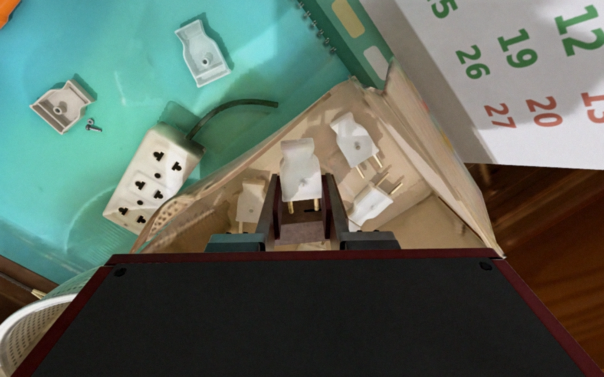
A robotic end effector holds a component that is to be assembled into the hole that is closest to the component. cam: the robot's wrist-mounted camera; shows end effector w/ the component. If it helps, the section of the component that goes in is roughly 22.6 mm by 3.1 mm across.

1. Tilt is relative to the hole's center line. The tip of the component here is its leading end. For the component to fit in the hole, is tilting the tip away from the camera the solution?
No
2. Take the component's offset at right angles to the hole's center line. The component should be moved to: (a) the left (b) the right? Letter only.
b
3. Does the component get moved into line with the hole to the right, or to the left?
right
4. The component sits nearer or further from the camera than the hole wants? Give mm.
Nearer, 2.8 mm.
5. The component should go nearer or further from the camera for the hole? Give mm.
Further, 2.8 mm.
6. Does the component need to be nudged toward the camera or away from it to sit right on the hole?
Away from it
